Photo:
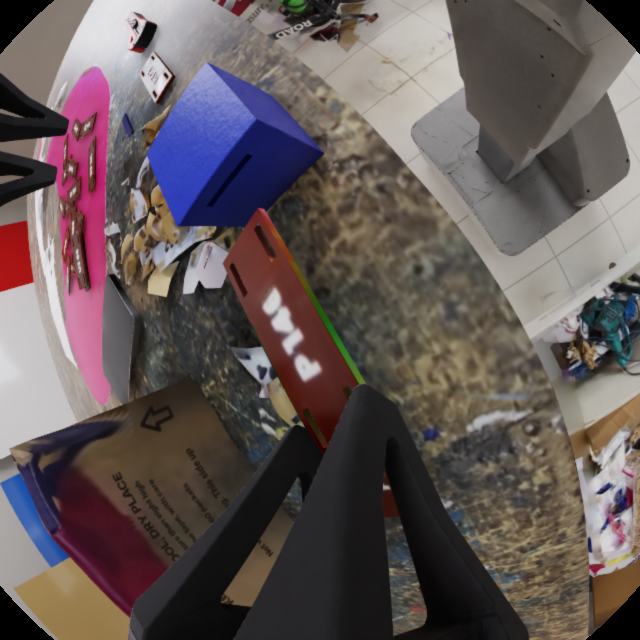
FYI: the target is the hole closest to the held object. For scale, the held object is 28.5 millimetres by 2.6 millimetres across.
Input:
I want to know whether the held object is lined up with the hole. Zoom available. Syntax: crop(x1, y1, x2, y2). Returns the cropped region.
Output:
crop(80, 120, 450, 490)
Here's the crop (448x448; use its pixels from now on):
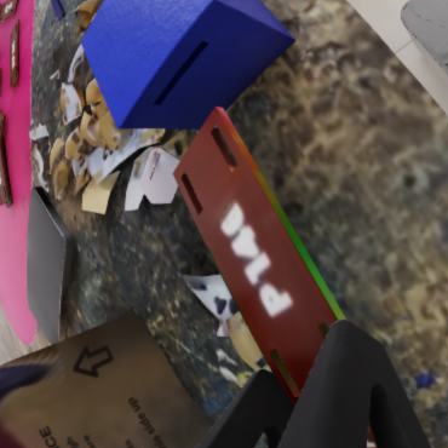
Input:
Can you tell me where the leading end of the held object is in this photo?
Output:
(195, 142)
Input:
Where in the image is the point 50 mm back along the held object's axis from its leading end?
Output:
(275, 294)
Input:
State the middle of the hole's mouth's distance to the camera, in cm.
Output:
12.0 cm
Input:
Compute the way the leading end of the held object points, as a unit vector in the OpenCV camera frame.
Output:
[-0.48, -0.84, 0.23]
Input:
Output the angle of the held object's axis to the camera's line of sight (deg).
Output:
55 degrees
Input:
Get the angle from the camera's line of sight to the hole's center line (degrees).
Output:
53 degrees
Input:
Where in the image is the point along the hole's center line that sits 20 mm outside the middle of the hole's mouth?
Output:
(205, 118)
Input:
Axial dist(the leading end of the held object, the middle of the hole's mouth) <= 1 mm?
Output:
No
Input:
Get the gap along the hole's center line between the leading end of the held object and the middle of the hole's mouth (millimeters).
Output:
26 mm
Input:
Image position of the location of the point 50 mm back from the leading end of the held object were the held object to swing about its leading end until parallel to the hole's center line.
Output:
(285, 290)
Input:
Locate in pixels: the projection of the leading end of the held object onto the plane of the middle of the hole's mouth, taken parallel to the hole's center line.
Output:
(160, 82)
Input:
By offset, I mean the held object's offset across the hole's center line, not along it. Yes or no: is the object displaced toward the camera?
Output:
Yes
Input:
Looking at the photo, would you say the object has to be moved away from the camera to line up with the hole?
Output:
Yes
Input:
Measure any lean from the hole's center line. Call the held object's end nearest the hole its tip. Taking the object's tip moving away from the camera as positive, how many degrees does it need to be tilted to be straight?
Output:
-9°
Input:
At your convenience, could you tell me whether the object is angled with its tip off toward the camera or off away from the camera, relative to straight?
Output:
Away
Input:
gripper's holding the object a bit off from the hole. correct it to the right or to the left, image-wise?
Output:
to the right
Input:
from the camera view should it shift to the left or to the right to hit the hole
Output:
to the right
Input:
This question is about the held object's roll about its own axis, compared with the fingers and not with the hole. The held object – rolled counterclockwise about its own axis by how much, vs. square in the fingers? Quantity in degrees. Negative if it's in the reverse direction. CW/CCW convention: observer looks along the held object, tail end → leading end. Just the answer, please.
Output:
7
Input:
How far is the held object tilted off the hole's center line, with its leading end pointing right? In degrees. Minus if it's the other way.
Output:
3
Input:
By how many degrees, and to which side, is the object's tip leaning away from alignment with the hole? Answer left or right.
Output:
3 degrees, right
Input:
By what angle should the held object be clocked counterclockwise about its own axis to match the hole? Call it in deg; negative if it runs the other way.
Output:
-7
